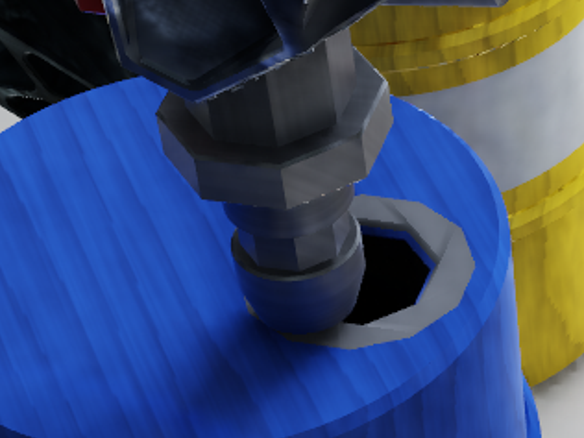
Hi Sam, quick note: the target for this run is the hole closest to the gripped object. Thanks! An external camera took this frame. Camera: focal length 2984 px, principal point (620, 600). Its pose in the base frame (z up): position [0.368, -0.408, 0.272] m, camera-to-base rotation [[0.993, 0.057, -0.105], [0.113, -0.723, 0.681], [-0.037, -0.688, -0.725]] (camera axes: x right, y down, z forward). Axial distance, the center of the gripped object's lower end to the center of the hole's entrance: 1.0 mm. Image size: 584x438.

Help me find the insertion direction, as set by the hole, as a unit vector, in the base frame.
[0.00, 0.00, -1.00]
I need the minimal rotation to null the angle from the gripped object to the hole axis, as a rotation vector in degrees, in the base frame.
[0, 1, 0]
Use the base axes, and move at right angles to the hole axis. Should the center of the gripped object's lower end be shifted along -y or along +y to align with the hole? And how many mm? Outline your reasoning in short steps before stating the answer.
Move right ≈ 5.1 mm, along [0.96, 0.27, 0.00]
Move farther from the camera ≈ 4.9 mm, along [-0.27, 0.96, 0.00]
y: 5.1 × 0.27 + 4.9 × 0.96 = 6.1 mm
Answer: +y, 6.1 mm
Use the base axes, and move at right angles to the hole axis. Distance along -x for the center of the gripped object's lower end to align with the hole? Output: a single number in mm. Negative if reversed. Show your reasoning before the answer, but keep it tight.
Move right ≈ 5.1 mm, along [0.96, 0.27, 0.00]
Move farther from the camera ≈ 4.9 mm, along [-0.27, 0.96, 0.00]
x: 5.1 × 0.96 + 4.9 × -0.27 = 3.6 mm
Answer: -3.6
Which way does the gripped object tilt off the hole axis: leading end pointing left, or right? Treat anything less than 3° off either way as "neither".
neither
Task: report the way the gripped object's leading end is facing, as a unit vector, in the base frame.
[0.01, 0.00, -1.00]
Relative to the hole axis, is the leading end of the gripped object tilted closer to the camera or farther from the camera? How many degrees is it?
0°
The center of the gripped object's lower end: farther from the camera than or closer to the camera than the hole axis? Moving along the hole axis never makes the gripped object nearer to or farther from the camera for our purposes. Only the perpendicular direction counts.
closer
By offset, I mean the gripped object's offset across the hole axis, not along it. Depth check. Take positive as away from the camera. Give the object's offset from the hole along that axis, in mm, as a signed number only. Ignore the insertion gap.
-4.9
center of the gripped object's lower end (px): (306, 302)
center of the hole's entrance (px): (356, 269)
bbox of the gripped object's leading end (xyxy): [251, 266, 361, 339]
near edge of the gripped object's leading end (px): (310, 338)
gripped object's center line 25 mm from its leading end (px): (270, 85)
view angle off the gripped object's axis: 50°
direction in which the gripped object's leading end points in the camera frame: [0.05, 0.69, 0.73]
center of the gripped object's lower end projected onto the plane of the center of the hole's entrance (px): (307, 310)
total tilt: 1°
